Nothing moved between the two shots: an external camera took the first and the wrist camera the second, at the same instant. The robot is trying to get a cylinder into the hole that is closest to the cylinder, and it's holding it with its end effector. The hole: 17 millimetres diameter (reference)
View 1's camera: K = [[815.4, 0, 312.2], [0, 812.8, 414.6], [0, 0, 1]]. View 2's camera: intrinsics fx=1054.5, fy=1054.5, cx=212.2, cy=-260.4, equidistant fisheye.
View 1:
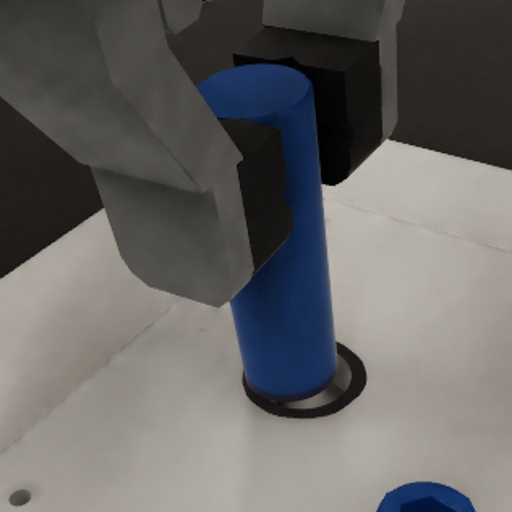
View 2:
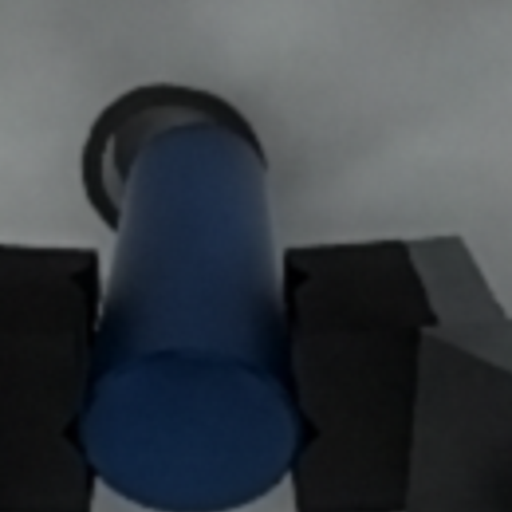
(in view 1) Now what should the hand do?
Tilt the cylinder's tail end 4 deg right and 2 deg to the far side, pivoting on its leading end. Shift the cylinder 2.0 mm right and 2.4 mm to the far side. Then slide it straight in.

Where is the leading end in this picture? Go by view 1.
(291, 370)

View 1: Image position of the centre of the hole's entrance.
(302, 375)

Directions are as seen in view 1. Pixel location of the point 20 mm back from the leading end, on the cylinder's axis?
(278, 278)

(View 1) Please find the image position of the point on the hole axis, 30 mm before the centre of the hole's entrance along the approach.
(298, 229)

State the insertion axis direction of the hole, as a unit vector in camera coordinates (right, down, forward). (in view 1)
[0.02, 0.71, 0.71]

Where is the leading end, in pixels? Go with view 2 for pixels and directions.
(198, 186)

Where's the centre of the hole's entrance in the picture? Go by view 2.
(173, 173)

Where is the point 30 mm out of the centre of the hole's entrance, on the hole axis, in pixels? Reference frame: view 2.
(141, 278)

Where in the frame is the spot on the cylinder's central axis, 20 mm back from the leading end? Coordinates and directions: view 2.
(195, 260)

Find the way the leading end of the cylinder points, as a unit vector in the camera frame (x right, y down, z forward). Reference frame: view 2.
[0.00, 0.04, 1.00]

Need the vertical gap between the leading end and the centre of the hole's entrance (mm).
3.5 mm

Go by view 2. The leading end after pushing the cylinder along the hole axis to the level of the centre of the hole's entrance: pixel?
(200, 176)

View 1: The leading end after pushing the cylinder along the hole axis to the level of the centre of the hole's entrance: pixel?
(292, 385)
